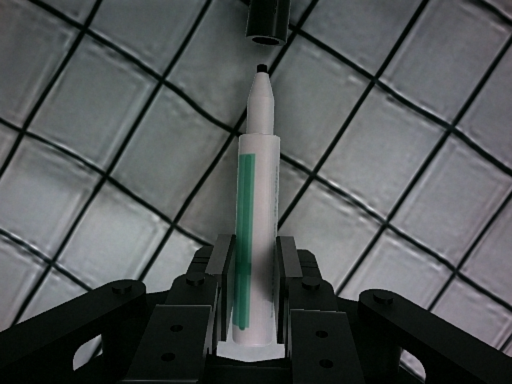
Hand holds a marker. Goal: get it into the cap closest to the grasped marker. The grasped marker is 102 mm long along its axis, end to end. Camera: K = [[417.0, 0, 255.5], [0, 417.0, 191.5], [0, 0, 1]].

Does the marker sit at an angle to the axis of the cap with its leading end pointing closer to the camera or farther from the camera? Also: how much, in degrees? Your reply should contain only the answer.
Farther, 11°
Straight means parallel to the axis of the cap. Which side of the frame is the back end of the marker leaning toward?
Right
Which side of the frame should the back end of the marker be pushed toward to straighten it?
Left
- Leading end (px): (262, 66)
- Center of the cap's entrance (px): (265, 41)
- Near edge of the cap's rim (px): (266, 37)
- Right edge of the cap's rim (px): (279, 42)
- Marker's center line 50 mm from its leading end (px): (257, 198)
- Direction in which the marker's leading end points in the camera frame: [0.04, -1.00, 0.06]
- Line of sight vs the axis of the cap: 77°
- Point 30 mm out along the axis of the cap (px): (255, 120)
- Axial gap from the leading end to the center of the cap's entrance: 0.0096 m
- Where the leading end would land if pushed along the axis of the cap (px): (265, 39)
